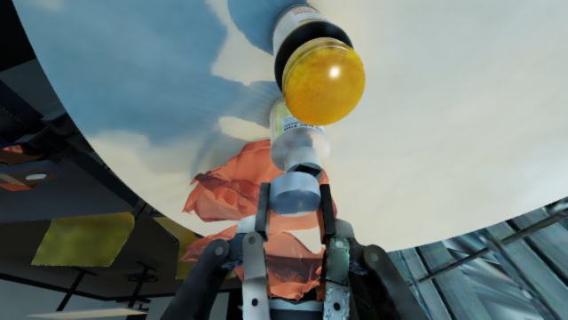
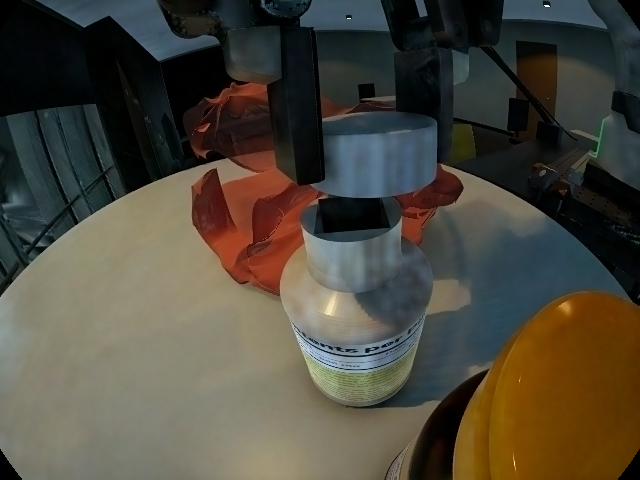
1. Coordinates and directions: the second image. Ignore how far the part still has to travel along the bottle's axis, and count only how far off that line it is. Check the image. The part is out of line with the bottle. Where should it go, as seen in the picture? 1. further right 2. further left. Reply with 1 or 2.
2

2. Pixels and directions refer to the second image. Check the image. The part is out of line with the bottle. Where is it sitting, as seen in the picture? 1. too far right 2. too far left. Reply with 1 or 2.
1

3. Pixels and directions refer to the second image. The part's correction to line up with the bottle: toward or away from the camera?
Toward

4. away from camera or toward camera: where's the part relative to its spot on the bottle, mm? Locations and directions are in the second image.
away from camera, 7.0 mm
